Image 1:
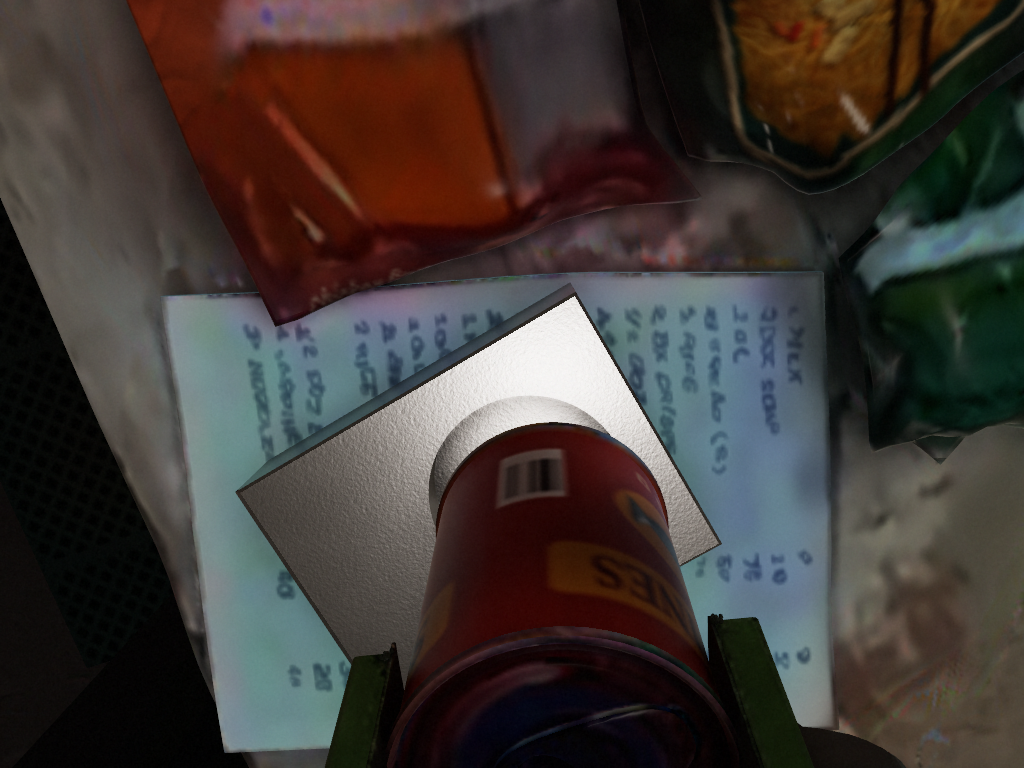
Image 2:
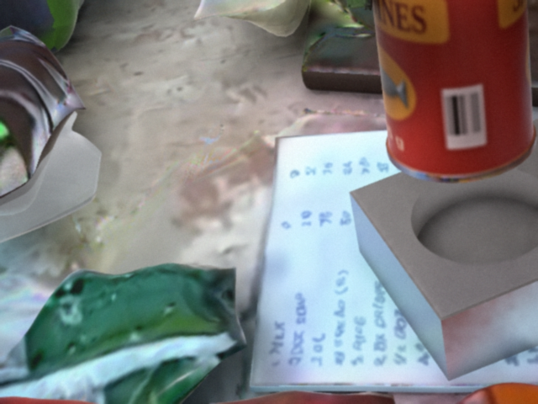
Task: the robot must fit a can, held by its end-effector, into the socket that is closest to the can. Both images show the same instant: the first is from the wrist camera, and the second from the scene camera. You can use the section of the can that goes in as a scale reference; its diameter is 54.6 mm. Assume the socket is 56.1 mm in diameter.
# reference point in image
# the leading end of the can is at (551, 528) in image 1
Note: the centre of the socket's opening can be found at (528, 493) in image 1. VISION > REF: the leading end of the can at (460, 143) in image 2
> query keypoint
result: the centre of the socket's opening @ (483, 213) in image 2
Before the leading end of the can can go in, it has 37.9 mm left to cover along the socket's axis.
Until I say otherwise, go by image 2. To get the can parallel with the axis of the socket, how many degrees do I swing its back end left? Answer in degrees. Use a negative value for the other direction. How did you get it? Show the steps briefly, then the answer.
Leading end at (460, 143)
50 mm back along its center line: (450, 21)
If it were straight, that would be at (449, 31)
The difference has a component of 2.3 px right
At about 2.92 px/mm, that's 2.3 / 2.92 = 0.8 mm
Its back end leans asin(0.8 / 50) = 1° that way, so its leading end points left
Answer: 1
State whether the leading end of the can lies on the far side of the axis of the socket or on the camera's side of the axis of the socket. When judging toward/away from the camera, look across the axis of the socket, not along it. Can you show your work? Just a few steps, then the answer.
Image 2: leading end at (460, 143), socket at (483, 213)
Image 1: leading end at (551, 528), socket at (528, 493)
Let g be the gap along the axis, d the offset away from image 2's camera, and s the offset to the right in image 2
s ≈ -5.8 mm
In image 2 it looks 26.2 mm out along the axis: 0.74 g + 0.67 d = 26.2
In image 1 it looks 8.1 mm out along the axis: 0.3 g + 0.95 d + 0.12 s = 8.1
Solving: g = 37.8 mm, d = -2.7 mm
Answer: camera's side
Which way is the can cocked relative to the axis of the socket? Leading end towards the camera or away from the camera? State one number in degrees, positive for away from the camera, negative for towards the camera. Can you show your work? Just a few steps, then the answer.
If it were straight, the can would be seen about 51° from end-on
It's seen about 59° from end-on
Its back end leans 59 - 51 = 8° away from the camera, so its leading end points towards the camera
Answer: -8
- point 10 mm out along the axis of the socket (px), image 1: (528, 505)
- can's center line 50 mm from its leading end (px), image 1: (557, 654)
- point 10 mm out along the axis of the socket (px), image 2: (481, 193)
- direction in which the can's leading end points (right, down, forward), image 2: [0.14, 0.83, 0.54]
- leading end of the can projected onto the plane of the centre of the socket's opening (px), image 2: (468, 219)
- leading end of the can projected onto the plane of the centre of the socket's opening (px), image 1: (548, 481)
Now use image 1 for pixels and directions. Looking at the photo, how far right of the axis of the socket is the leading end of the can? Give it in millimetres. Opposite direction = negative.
5.6
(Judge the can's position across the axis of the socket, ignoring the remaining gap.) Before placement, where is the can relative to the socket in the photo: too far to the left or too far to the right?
It's too far to the right.
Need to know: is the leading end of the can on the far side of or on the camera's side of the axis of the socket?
camera's side
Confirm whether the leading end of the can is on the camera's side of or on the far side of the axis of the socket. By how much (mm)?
camera's side, 3.3 mm
